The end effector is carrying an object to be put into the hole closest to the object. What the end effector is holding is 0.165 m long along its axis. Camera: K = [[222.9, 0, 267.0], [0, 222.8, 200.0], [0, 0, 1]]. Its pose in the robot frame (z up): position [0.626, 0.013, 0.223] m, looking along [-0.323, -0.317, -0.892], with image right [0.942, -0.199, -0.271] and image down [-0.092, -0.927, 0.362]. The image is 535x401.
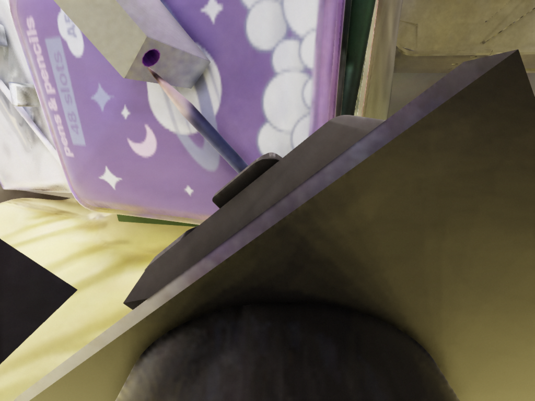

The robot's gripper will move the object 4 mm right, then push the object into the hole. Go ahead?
Not yet. Tilt the object's rear end 2.1° left and 14.5° towards the camera, pivoting on its leading end. Then make that move, and guide it straight in.
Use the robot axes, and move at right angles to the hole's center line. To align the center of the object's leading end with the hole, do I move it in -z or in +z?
-z
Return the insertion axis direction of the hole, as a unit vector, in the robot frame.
[-0.51, 0.86, 0.00]
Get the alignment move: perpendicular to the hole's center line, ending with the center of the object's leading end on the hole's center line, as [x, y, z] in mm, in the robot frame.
[3.1, 1.9, -1.2]
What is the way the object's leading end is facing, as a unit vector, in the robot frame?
[-0.43, 0.87, 0.24]
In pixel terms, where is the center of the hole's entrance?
(151, 58)
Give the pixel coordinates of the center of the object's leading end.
(148, 67)
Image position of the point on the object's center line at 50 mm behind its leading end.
(228, 152)
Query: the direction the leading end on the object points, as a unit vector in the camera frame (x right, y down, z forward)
[-0.65, -0.68, -0.35]
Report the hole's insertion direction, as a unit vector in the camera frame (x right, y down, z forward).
[-0.65, -0.75, -0.11]
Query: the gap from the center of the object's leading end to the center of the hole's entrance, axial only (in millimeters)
2 mm
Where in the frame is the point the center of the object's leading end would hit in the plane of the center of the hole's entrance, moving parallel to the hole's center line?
(145, 64)
